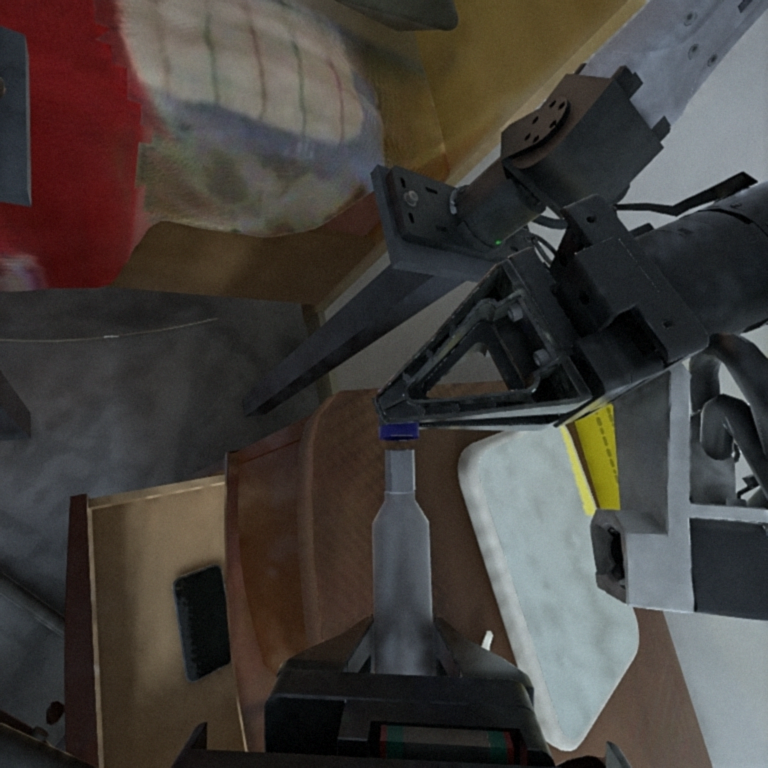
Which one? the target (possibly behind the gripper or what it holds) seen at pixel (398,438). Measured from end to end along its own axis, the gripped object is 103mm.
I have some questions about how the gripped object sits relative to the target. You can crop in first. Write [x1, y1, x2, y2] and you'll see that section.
[290, 400, 460, 570]
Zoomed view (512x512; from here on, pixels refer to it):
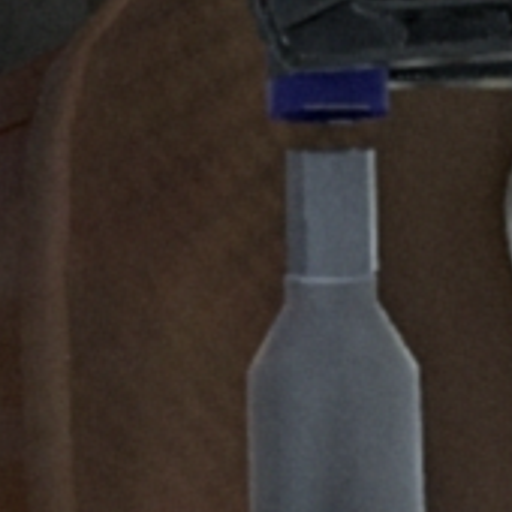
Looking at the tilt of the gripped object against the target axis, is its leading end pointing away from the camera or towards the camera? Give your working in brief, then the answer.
If it were straight, the gripped object would be seen about 84° from end-on
It's seen about 93° from end-on
Its tail end leans 93 - 84 = 9° away from the camera, so its leading end points towards the camera
Answer: Towards
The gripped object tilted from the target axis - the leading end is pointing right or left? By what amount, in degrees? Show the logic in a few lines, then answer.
Leading end at (329, 150)
50 mm back along its center line: (338, 488)
If it were straight, that would be at (339, 503)
The difference has a component of 0.1 px left
At about 6.85 px/mm, that's 0.1 / 6.85 = 0.0 mm
Its tail end leans asin(0.0 / 50) = 0° that way
Answer: 0 deg
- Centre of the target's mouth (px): (328, 114)
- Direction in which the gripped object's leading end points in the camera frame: [-0.02, -0.99, 0.12]
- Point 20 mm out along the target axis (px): (331, 254)
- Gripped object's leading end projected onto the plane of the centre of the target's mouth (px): (329, 123)
